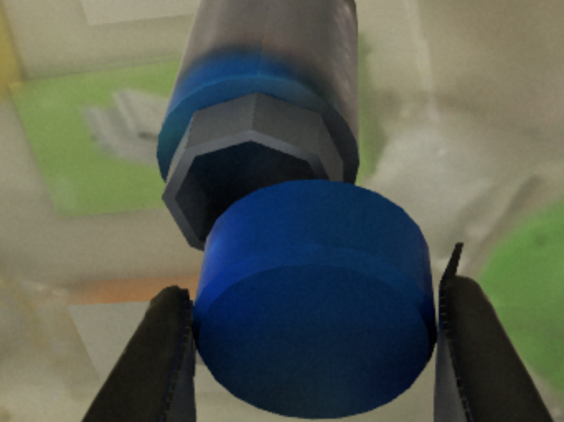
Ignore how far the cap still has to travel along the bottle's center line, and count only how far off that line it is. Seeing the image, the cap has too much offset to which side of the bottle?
The right

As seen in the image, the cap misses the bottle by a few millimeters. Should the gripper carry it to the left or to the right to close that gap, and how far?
To the left, 8.1 mm

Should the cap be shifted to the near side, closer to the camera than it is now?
Yes
